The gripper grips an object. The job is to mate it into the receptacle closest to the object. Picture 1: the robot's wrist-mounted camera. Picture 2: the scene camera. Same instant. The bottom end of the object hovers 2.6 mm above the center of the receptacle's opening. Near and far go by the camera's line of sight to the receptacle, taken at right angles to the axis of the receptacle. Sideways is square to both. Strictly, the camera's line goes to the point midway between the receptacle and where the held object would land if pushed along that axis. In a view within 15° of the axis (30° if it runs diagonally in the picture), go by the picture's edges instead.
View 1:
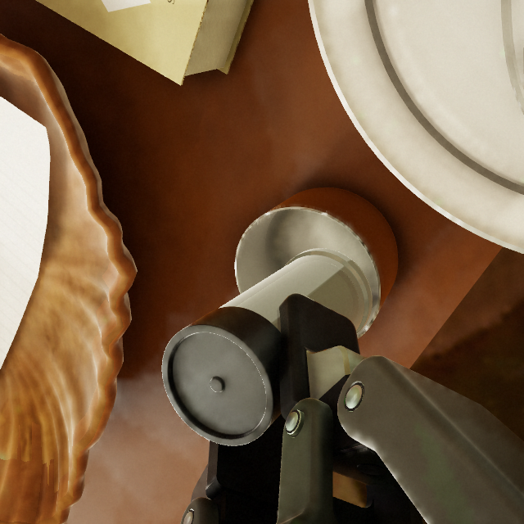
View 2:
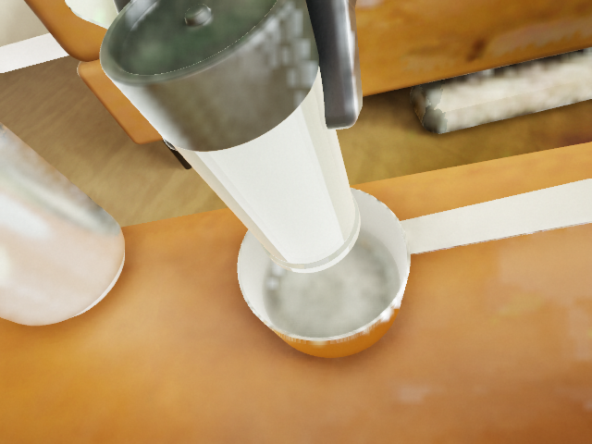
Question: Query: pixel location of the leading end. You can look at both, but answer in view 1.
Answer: x=325, y=295

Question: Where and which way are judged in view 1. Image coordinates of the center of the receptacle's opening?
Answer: x=303, y=281

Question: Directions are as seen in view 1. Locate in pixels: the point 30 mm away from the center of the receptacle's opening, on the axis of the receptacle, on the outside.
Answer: x=266, y=321

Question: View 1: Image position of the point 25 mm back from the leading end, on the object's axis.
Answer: x=294, y=321

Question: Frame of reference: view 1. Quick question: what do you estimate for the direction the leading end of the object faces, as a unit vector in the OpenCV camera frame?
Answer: [0.47, -0.27, 0.84]

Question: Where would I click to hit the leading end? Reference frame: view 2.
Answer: x=309, y=224

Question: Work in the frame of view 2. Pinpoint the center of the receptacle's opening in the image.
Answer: x=319, y=251

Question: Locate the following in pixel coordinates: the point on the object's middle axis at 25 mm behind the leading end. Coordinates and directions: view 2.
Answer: x=286, y=181

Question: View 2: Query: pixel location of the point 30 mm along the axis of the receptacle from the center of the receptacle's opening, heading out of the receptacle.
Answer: x=301, y=193

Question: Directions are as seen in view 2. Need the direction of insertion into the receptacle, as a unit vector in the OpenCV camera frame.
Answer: [0.20, 0.54, 0.81]

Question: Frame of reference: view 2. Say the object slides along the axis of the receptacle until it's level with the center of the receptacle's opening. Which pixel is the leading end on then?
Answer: x=310, y=229

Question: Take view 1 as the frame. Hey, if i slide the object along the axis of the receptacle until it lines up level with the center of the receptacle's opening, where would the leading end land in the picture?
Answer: x=328, y=291

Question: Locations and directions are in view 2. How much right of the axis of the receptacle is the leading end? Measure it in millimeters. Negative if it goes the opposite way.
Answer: -0.6

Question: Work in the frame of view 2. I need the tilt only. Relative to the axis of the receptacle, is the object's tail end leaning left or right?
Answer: left

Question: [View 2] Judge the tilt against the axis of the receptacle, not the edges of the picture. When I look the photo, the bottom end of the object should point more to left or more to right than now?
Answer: left

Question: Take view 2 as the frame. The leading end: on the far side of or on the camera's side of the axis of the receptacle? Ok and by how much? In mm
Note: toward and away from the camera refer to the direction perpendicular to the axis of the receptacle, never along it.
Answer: 9.3 mm to the far side

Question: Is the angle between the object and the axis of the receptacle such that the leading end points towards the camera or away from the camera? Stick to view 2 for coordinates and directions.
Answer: away

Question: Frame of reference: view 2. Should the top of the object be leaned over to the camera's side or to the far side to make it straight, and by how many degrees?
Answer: To the far side, 4 degrees.

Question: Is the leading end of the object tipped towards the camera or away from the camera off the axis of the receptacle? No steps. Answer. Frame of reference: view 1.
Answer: away

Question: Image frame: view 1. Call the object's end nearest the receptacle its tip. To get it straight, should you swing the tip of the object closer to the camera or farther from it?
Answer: closer
